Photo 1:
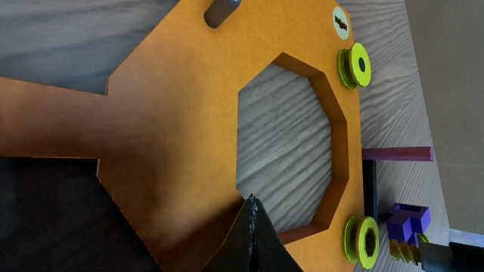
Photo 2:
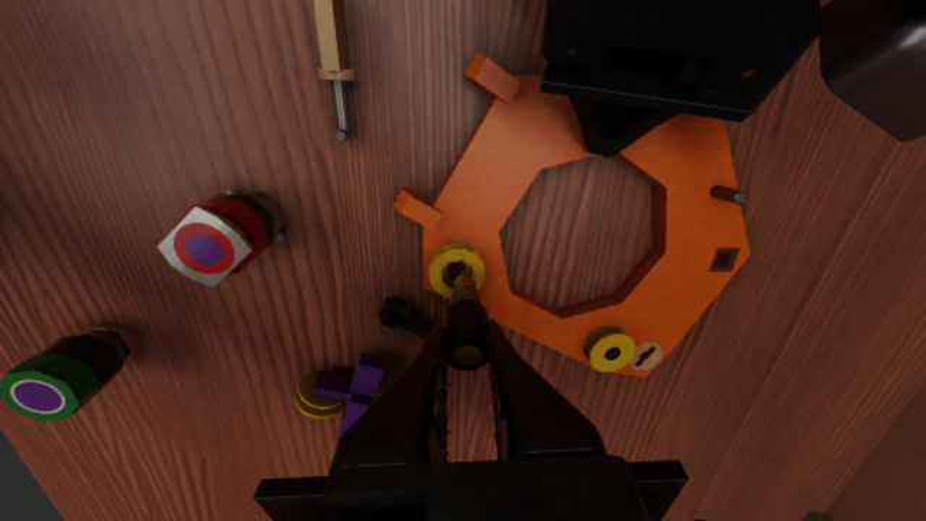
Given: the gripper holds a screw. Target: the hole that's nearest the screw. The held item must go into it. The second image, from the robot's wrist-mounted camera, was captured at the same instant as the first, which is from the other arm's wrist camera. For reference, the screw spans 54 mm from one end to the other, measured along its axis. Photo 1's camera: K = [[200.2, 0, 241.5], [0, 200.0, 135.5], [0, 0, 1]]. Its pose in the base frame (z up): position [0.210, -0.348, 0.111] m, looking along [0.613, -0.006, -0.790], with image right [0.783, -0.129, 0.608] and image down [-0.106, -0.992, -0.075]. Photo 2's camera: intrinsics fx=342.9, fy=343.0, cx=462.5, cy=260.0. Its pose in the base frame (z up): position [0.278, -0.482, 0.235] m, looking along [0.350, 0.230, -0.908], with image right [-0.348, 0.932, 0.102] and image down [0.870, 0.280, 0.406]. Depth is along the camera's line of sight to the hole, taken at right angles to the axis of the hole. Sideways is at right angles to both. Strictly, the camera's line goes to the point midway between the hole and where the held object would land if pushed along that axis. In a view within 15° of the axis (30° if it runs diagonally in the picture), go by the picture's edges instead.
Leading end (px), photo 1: [390, 248]
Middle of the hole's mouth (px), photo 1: [370, 242]
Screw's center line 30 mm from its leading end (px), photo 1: [458, 263]
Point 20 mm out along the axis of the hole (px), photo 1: [406, 253]
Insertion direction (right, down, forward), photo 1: [-0.61, 0.07, 0.79]
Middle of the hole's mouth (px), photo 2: [457, 275]
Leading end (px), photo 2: [464, 280]
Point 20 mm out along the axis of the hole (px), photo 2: [460, 291]
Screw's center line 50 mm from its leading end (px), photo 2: [467, 349]
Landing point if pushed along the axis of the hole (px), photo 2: [462, 270]
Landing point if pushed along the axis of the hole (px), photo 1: [368, 241]
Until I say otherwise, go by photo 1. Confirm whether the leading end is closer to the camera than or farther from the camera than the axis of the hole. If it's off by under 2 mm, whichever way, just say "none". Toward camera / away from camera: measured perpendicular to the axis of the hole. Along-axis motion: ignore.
Closer
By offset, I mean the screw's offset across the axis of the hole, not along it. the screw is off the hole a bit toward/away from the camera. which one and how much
toward, 4.2 mm
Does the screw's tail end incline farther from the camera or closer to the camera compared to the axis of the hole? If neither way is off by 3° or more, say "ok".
Farther
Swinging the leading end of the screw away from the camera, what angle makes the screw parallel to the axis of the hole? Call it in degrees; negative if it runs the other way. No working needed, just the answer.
10.8
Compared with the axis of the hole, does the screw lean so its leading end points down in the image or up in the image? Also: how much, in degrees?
Down, 5.5°
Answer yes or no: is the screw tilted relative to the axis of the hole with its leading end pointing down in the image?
Yes
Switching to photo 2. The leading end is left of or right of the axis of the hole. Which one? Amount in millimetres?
Right, 3.6 mm
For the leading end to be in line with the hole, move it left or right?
Left
